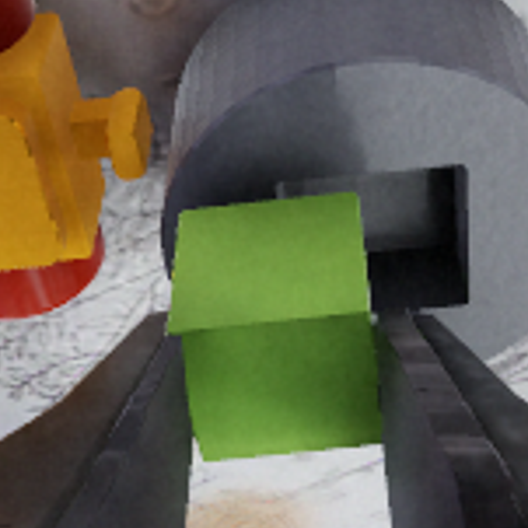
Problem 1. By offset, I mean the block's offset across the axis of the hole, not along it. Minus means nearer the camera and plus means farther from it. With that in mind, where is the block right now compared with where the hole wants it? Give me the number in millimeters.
-1 mm
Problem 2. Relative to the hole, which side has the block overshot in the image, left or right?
Left
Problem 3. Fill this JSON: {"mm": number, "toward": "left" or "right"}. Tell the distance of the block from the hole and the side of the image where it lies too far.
{"mm": 14, "toward": "left"}
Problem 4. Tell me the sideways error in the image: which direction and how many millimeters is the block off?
Left, 14 mm
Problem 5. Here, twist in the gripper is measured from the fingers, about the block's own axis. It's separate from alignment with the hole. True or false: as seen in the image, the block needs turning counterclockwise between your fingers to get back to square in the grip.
False
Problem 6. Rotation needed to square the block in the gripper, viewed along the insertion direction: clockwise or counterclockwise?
Clockwise
